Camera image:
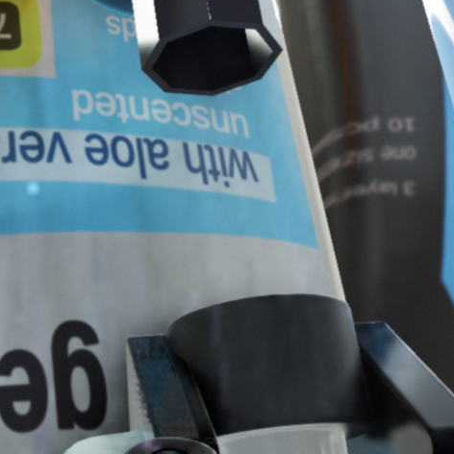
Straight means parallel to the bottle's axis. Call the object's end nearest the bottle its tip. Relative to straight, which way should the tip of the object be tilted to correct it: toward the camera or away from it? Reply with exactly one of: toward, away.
away

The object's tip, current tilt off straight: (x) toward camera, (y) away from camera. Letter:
x

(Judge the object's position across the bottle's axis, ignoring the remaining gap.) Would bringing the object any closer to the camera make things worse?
No

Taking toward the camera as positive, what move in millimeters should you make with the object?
13 mm

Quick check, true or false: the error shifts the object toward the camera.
False
